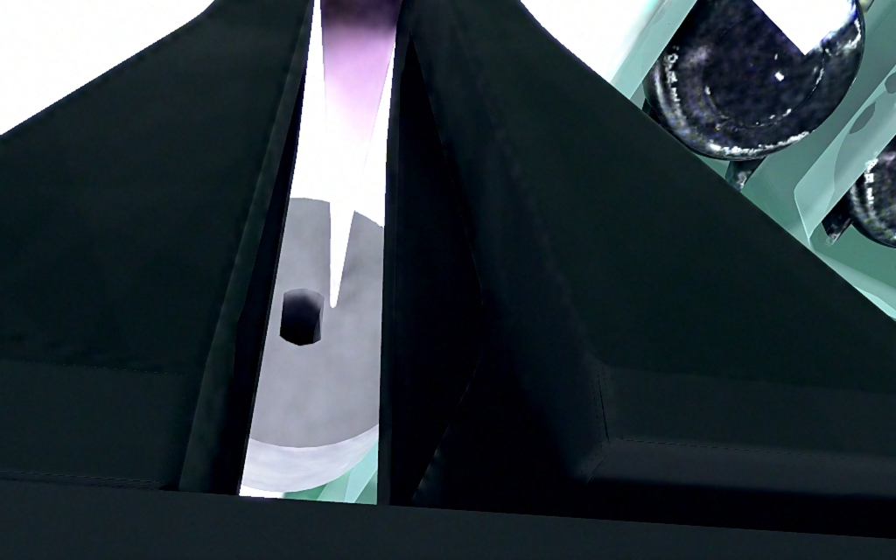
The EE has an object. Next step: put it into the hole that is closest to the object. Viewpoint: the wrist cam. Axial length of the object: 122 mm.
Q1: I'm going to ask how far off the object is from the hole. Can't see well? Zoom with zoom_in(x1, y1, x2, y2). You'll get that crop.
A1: zoom_in(220, 140, 440, 360)
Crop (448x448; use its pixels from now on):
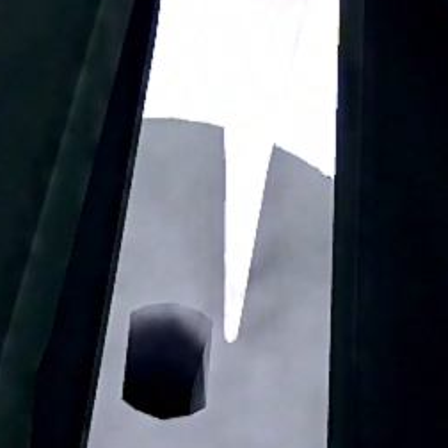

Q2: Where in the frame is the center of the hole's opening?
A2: (167, 360)

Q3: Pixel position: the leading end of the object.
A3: (232, 312)

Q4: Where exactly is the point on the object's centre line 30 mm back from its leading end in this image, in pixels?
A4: (255, 71)

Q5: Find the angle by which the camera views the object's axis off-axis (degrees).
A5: 34 degrees

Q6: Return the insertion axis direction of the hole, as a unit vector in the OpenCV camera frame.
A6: [-0.23, 0.36, 0.90]

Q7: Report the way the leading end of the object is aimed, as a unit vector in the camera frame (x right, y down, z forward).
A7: [-0.15, 0.57, 0.81]

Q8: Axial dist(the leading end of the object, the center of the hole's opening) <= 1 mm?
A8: yes

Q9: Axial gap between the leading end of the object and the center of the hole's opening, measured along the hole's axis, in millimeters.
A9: 0.9 mm

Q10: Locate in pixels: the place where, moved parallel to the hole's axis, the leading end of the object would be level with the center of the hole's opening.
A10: (231, 315)

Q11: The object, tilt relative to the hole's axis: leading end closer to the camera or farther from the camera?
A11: closer

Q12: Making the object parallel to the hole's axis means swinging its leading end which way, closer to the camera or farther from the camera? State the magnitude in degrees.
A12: farther, 12 degrees

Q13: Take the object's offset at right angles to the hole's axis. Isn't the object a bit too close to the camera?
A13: No

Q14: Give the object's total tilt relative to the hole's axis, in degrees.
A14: 14 degrees
